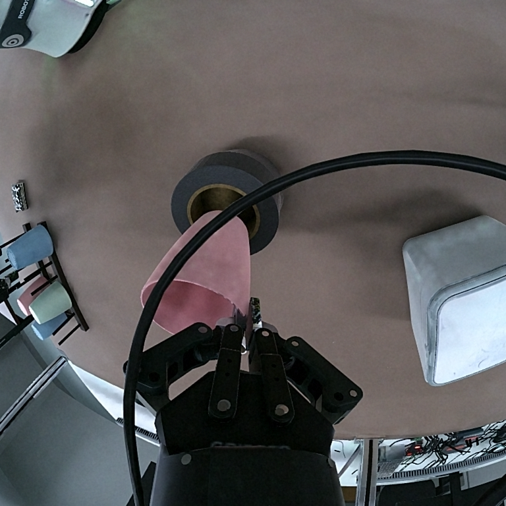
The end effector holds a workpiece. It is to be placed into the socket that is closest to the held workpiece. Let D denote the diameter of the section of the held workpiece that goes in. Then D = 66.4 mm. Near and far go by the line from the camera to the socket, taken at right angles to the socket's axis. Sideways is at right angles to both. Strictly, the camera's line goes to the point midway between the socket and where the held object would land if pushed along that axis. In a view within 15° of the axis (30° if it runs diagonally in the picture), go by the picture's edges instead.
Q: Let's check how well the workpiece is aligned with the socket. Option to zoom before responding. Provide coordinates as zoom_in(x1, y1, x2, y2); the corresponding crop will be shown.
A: zoom_in(100, 110, 320, 330)
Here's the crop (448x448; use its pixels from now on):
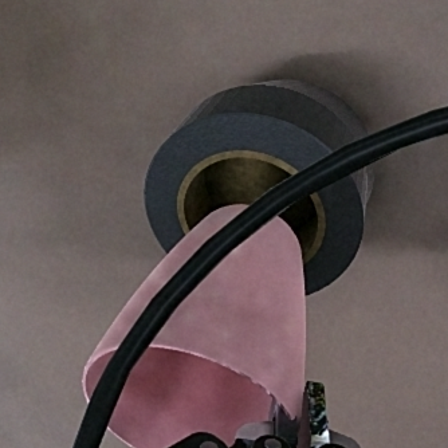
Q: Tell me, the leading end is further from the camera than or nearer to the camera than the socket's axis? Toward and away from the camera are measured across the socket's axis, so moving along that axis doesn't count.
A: further
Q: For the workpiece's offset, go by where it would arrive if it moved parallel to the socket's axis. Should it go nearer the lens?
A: Yes
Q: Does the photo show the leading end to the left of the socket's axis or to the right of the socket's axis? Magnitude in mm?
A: 5.0 mm right
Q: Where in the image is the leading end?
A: (248, 248)
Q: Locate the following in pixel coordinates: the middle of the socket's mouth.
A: (249, 218)
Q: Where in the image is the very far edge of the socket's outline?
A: (231, 266)
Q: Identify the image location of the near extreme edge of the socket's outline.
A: (271, 163)
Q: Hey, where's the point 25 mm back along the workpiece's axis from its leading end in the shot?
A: (236, 280)
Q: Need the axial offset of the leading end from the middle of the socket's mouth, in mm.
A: 4.0
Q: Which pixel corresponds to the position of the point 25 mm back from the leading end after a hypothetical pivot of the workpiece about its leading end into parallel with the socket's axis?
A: (236, 280)
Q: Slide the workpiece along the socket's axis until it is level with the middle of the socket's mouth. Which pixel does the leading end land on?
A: (250, 243)
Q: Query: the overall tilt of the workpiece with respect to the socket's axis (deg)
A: 1.2
